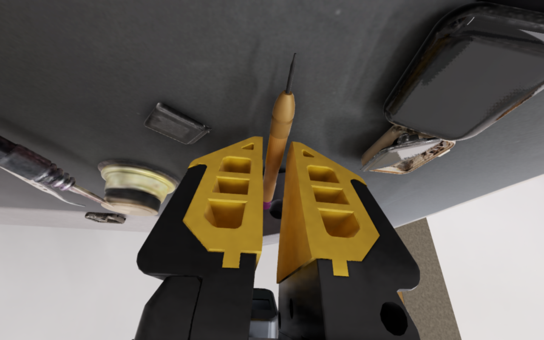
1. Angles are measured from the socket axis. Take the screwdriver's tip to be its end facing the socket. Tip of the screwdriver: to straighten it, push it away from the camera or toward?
Away
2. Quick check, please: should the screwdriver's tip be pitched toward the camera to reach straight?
No
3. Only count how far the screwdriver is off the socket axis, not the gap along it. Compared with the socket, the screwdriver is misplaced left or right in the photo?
Left
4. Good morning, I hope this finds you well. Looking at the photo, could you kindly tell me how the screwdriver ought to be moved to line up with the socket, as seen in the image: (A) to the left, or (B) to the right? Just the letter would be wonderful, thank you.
B
